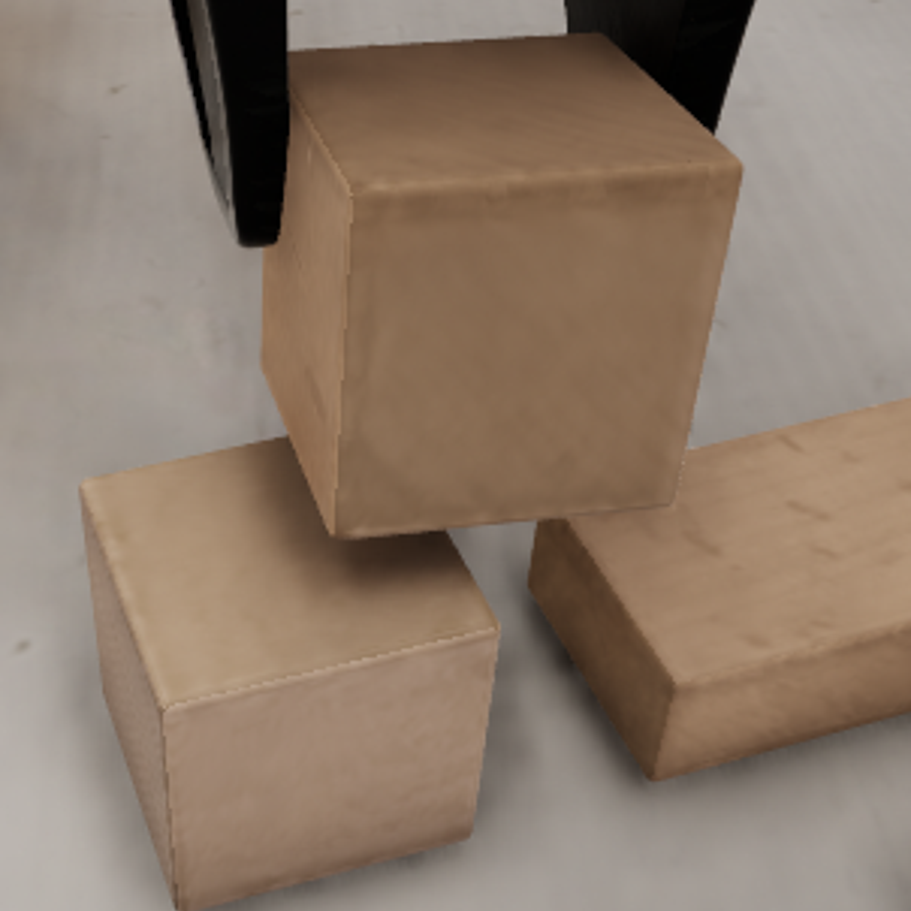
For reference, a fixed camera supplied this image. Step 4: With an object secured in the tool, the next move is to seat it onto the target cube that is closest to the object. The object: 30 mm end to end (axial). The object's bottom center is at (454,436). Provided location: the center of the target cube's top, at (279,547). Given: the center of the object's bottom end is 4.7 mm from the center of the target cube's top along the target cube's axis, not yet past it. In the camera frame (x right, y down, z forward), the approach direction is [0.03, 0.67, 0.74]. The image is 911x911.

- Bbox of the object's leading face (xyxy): [258, 344, 677, 546]
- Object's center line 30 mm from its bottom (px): (490,102)
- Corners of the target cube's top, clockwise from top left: (73,475), (382,409), (507,626), (157,710)
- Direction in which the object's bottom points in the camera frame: [0.00, 0.78, 0.62]
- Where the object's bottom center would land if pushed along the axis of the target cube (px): (451,476)
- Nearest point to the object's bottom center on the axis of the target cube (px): (279,507)
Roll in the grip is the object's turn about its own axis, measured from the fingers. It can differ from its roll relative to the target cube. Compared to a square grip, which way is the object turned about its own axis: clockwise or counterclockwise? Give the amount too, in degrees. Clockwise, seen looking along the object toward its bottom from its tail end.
Clockwise, 1°
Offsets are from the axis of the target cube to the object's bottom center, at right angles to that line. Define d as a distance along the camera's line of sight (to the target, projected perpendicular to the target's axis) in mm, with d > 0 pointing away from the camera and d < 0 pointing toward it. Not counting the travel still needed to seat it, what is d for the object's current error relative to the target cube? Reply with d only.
10.3
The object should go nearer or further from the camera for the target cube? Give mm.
Nearer, 10.3 mm.
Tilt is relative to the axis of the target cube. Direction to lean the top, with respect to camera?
Toward the camera.
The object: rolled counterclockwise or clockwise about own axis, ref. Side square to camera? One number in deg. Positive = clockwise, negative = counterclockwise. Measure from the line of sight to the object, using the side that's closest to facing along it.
-20
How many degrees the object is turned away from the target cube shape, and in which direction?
6° clockwise
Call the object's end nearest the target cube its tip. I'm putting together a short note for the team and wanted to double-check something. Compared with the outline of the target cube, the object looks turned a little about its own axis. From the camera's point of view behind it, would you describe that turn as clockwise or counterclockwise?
Clockwise
